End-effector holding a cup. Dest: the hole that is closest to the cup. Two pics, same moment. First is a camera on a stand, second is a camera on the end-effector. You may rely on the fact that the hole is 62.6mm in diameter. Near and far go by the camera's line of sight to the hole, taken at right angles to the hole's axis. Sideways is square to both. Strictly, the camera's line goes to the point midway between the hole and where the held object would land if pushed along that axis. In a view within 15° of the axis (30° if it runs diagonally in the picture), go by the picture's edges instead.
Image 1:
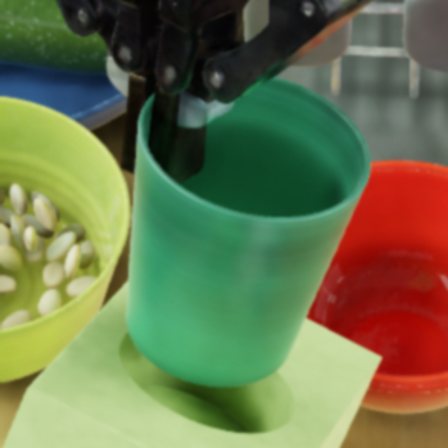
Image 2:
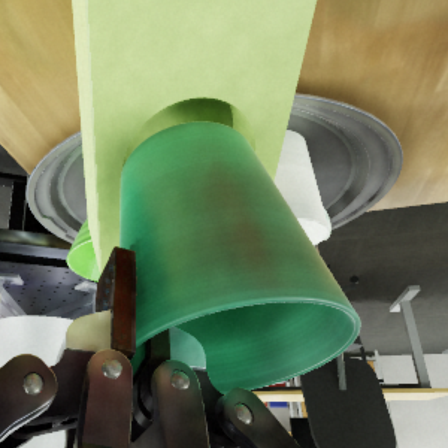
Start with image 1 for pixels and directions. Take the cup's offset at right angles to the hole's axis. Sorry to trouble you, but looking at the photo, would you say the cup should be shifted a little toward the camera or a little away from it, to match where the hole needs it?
toward
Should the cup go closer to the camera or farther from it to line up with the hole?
Closer
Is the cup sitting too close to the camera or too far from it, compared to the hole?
Too far
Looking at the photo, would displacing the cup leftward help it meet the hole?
No
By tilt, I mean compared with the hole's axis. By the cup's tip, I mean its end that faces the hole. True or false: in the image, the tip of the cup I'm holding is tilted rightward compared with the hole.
True
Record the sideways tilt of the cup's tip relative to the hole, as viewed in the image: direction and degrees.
Right, 7°
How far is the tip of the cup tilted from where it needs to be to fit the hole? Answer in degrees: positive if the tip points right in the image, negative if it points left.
+7°
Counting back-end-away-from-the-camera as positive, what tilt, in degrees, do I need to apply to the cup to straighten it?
14 degrees
